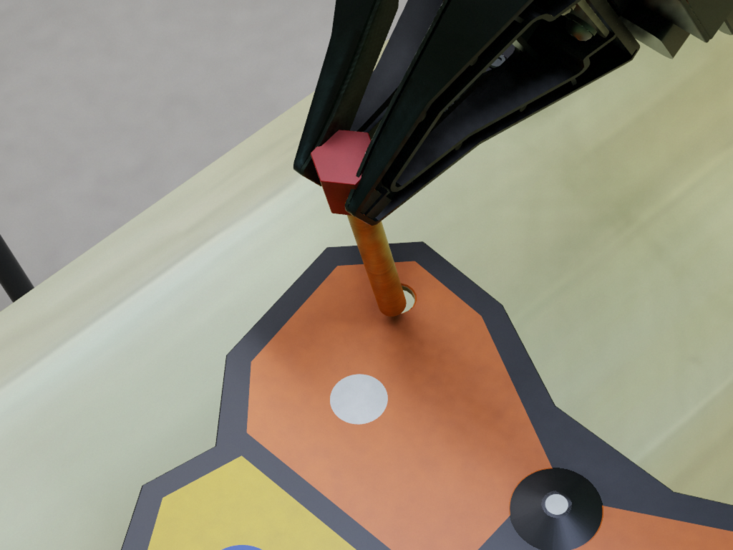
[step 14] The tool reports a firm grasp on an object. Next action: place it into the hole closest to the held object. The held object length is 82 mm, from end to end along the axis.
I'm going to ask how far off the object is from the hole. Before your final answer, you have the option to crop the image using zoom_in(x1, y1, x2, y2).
zoom_in(300, 220, 470, 390)
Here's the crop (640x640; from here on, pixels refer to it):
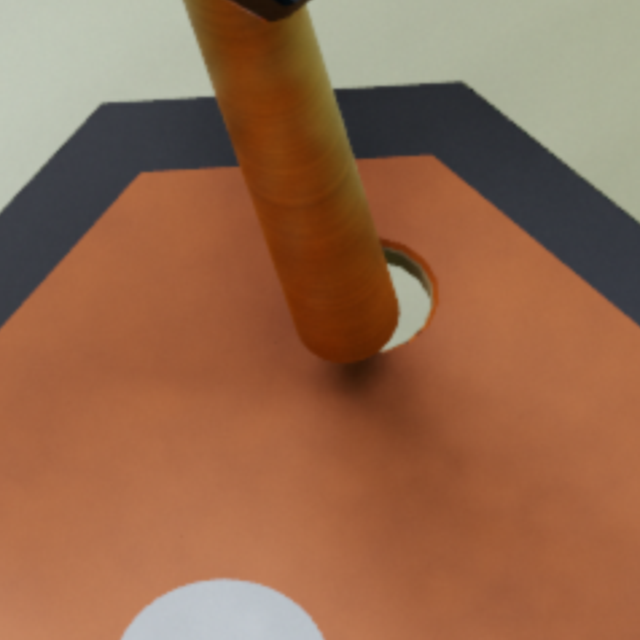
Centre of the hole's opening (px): (369, 295)
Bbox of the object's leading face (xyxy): [297, 276, 402, 371]
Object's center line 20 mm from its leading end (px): (310, 202)
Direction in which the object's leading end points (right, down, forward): [0.16, 0.46, 0.88]
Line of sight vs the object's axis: 28 deg
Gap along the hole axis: 4 mm

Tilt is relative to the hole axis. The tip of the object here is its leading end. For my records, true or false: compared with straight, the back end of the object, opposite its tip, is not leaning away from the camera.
True

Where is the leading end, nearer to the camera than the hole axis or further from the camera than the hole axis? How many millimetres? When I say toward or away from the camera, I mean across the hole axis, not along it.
5 mm nearer

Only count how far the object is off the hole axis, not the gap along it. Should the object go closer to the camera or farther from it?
Farther

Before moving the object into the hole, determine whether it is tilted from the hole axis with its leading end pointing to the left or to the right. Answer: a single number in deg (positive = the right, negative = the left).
+7

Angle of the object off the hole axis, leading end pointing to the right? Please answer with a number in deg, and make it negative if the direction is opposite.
+7
